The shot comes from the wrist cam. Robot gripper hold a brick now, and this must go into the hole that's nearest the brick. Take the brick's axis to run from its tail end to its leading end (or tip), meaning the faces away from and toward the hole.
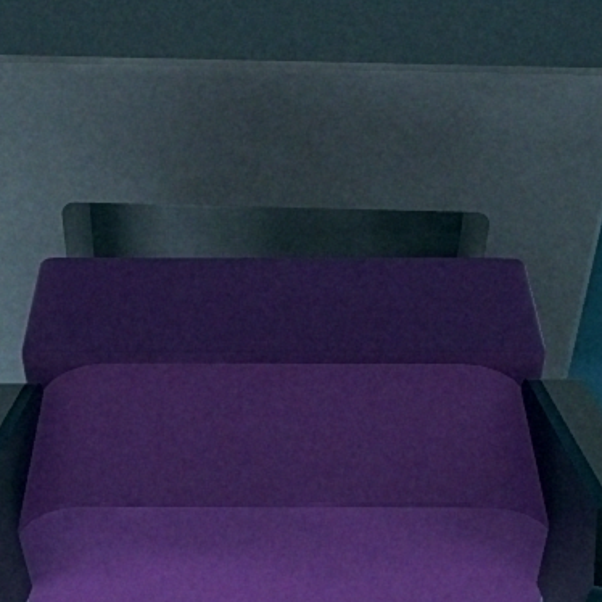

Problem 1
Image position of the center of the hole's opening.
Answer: x=273, y=292
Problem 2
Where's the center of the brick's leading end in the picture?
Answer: x=280, y=339
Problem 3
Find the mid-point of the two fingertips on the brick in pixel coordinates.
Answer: x=282, y=459
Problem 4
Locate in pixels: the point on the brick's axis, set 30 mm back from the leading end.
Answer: x=283, y=518
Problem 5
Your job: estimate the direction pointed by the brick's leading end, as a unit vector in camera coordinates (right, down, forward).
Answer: [0.01, -0.65, 0.76]
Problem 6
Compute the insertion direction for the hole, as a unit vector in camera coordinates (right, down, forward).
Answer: [0.03, -0.59, 0.80]
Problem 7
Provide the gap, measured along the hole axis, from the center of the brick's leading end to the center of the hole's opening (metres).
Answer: 0.0268 m
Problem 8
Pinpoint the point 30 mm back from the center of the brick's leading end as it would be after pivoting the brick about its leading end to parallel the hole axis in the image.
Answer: x=277, y=506
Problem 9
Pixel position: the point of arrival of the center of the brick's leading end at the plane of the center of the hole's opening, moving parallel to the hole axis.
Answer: x=283, y=225
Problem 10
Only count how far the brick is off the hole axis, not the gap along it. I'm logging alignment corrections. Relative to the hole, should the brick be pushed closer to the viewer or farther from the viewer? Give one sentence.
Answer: It should be pushed farther from the viewer.
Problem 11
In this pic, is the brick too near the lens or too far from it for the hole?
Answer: Too near
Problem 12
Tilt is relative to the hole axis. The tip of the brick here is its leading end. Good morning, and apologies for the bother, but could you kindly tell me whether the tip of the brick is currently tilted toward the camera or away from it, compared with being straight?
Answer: Toward
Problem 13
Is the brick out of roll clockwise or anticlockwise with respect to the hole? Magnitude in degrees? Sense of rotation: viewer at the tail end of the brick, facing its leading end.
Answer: anticlockwise, 1°
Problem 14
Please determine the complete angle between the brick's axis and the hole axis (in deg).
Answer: 4°
